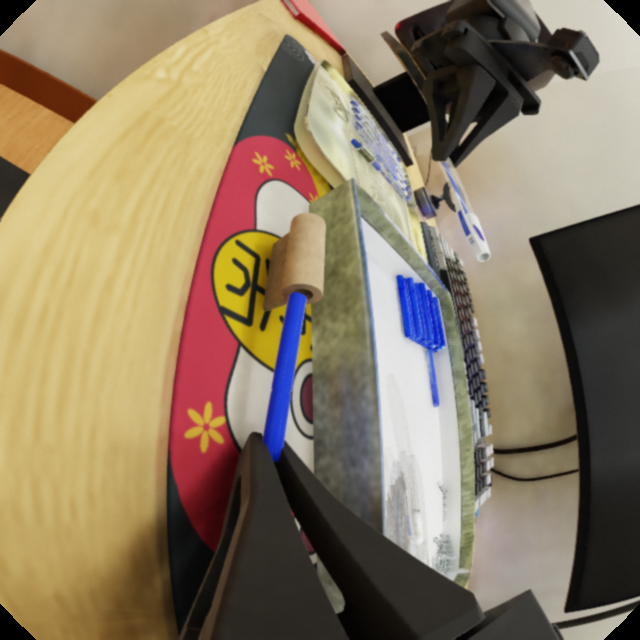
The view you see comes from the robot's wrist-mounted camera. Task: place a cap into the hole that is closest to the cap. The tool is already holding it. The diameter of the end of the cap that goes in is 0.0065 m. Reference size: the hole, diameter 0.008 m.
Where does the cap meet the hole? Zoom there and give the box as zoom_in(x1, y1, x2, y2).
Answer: zoom_in(230, 260, 340, 370)
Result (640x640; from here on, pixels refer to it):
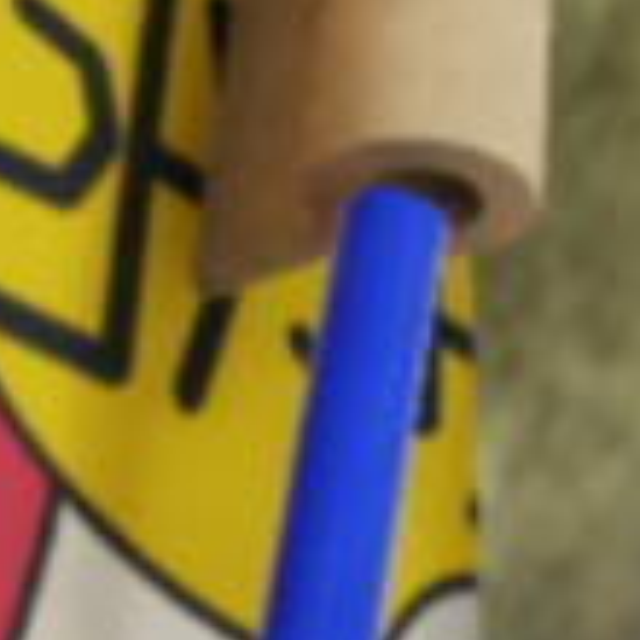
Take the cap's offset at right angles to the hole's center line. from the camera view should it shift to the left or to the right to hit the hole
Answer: to the right
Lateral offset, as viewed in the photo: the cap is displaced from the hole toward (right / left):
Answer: Left
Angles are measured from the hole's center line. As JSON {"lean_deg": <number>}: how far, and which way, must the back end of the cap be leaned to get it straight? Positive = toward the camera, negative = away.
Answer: {"lean_deg": 3}
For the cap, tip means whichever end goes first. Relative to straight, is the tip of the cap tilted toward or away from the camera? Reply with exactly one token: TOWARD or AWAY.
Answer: TOWARD
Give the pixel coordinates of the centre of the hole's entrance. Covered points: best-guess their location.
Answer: [420, 201]
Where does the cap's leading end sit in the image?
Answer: [394, 213]
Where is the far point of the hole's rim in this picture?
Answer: [417, 233]
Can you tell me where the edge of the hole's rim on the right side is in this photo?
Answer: [484, 207]
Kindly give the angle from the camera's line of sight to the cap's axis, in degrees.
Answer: 63 degrees
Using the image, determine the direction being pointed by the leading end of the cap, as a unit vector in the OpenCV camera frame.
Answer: [0.13, -0.91, 0.39]
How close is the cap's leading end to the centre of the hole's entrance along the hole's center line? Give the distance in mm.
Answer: 2.3 mm
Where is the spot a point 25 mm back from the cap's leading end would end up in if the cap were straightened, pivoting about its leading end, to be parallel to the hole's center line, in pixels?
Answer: [361, 610]
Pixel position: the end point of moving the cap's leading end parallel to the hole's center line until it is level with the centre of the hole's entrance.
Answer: [397, 180]
